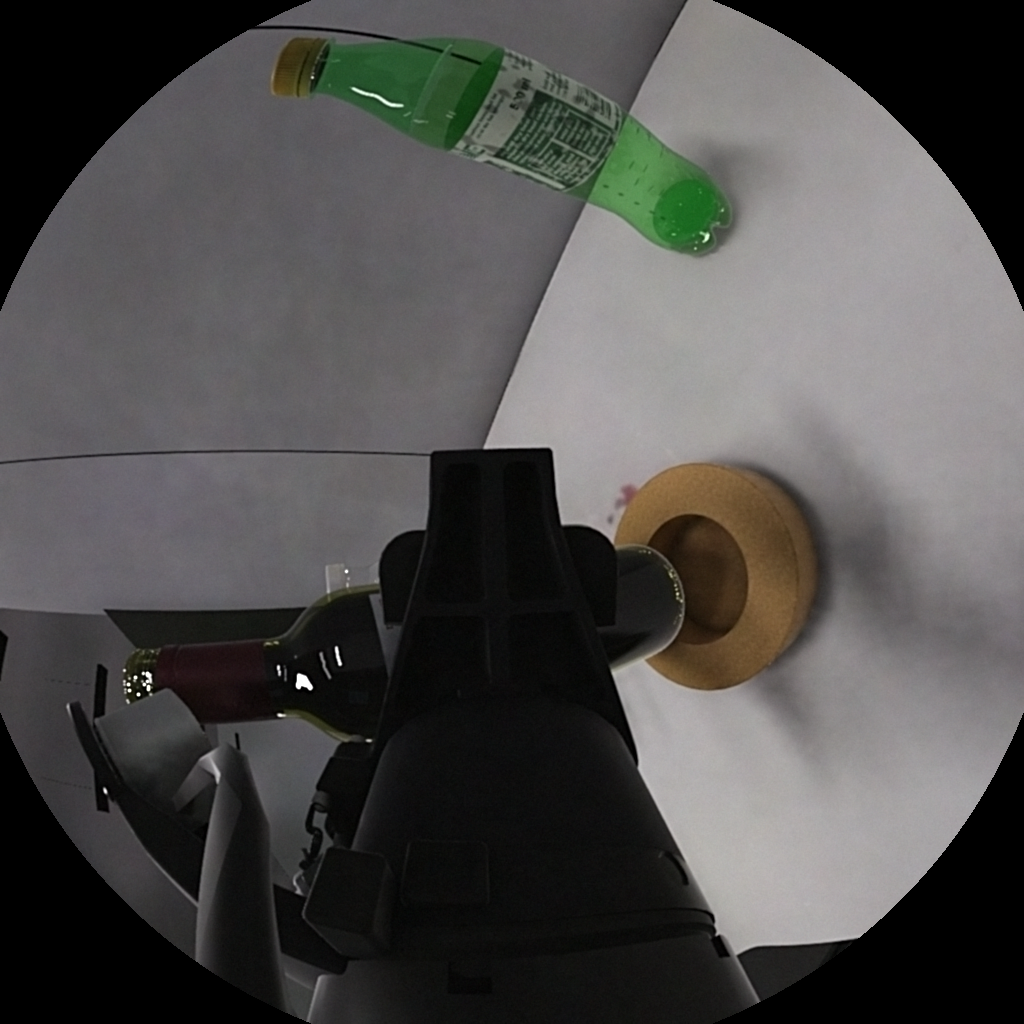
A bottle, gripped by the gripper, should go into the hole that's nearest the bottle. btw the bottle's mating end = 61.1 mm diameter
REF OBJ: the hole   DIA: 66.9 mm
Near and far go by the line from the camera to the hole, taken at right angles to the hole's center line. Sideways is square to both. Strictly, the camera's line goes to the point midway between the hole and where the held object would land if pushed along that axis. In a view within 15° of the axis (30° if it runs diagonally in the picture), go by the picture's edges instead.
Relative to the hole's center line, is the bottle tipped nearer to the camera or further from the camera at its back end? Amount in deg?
Further, 2 degrees
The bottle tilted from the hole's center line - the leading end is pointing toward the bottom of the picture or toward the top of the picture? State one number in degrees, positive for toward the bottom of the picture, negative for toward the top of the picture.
-2
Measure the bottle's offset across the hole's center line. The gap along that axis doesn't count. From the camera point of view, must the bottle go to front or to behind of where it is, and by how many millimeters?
To front, 28.1 mm
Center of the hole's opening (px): [689, 580]
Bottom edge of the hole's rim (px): [704, 644]
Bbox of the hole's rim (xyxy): [641, 514, 748, 645]
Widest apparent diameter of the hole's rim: 132 px
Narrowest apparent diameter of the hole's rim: 106 px
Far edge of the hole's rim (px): [643, 593]
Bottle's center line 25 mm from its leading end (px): [611, 608]
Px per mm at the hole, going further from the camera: 1.6
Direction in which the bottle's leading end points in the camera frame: [0.88, -0.07, 0.47]
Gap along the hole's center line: 5.2 mm
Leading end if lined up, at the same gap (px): [684, 582]
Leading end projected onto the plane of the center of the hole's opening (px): [650, 595]
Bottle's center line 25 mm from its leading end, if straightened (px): [612, 606]
